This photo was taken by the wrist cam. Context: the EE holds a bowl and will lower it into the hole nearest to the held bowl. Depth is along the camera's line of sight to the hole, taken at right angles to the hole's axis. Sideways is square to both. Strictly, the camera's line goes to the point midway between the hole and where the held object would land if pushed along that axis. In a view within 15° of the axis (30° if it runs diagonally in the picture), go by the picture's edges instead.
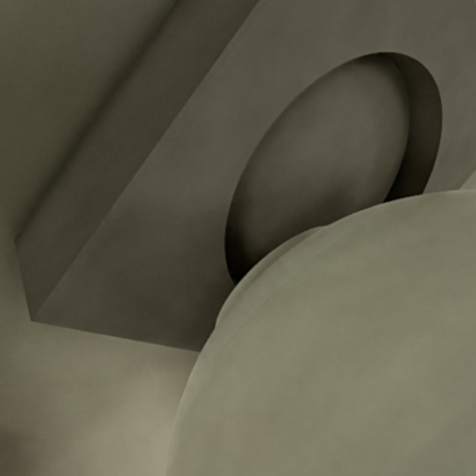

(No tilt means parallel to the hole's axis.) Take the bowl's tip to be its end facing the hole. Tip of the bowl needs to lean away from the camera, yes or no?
Yes
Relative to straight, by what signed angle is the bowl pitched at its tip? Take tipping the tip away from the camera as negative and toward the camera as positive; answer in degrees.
+10.8°
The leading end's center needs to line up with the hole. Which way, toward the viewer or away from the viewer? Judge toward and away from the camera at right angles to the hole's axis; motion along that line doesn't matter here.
Away
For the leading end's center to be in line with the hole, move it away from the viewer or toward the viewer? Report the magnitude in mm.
2.3 mm away
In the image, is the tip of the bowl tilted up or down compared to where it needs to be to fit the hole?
up
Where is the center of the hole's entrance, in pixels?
(344, 202)
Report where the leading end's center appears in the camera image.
(282, 289)
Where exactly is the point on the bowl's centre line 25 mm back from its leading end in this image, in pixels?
(343, 356)
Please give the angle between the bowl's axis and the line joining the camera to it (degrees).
68.8
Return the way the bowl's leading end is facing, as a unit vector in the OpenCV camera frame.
[-0.57, -0.63, 0.53]
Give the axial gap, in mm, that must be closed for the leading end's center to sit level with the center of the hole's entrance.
5.3 mm
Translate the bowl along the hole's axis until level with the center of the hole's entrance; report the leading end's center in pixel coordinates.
(272, 279)
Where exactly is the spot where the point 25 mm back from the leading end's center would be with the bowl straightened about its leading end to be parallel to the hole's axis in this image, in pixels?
(341, 351)
